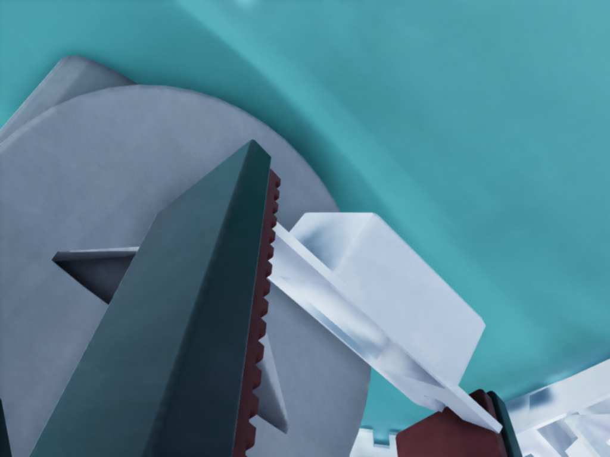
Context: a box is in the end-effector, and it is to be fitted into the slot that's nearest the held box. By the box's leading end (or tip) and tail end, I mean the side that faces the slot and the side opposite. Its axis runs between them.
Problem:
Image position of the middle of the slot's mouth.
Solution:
x=197, y=323
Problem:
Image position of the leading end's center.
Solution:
x=335, y=292
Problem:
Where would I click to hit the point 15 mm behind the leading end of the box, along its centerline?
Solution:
x=383, y=297
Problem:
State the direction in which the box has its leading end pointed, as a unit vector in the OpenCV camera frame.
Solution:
[-0.53, 0.02, 0.85]
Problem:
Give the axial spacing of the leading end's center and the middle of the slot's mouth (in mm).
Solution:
22
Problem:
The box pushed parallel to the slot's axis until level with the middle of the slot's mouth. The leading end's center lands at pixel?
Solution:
x=270, y=303
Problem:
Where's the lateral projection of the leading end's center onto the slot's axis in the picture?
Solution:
x=260, y=313
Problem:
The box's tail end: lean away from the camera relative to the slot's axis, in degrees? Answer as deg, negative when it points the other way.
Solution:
-9
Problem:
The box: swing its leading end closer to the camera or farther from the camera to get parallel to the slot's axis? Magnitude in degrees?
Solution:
9 deg closer
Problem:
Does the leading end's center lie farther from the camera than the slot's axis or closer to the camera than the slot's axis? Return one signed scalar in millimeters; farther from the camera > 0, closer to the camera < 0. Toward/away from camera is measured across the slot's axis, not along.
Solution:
19
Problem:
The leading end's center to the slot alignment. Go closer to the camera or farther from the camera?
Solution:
Closer
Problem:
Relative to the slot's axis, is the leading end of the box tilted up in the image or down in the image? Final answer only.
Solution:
Up
